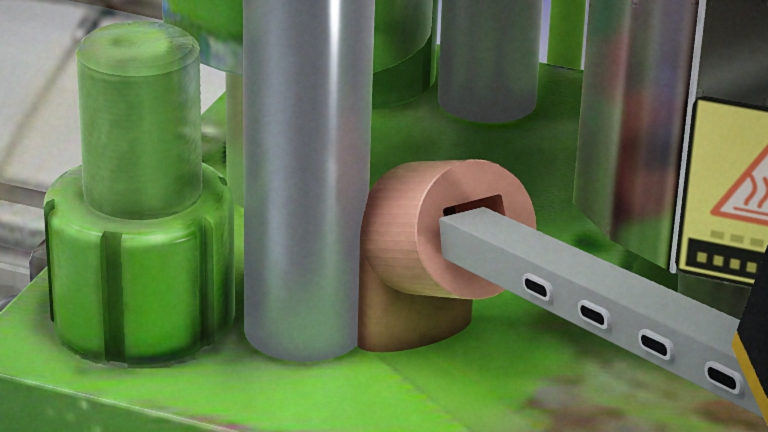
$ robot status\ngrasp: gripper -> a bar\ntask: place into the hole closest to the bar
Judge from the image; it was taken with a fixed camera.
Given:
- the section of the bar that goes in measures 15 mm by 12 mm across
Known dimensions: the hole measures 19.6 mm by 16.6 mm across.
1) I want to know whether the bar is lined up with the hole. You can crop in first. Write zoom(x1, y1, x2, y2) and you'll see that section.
zoom(340, 110, 570, 340)
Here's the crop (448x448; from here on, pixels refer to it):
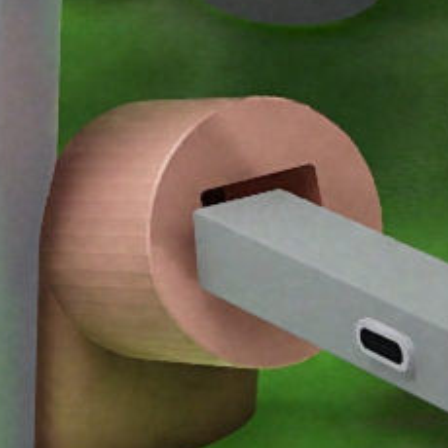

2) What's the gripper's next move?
Swing the bar's tail end 12.9° toward the top of the picture and 2.1° toward the viewer, pivoting on its leading end. Move the bar 6.0 mm away from the viewer. Then slide it straight in.

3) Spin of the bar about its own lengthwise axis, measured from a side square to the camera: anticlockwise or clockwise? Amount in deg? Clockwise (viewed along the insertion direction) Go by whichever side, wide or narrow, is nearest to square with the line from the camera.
34.3° anticlockwise

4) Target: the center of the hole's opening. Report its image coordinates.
(268, 232)

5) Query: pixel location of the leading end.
(239, 237)

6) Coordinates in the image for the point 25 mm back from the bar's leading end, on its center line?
(330, 280)

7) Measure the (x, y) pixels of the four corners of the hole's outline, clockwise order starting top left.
(199, 191), (314, 162), (335, 273), (221, 304)

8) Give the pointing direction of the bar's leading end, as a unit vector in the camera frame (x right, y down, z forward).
[-0.47, -0.23, 0.85]

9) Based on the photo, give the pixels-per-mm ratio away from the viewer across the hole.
6.0

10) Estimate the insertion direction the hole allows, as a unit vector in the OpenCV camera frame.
[-0.46, -0.01, 0.89]

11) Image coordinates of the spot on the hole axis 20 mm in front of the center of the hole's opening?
(338, 234)

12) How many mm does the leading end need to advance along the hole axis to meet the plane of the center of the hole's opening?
2.2 mm

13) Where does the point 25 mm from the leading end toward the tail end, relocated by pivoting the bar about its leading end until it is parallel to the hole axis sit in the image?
(328, 240)

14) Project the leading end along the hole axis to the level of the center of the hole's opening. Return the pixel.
(231, 237)
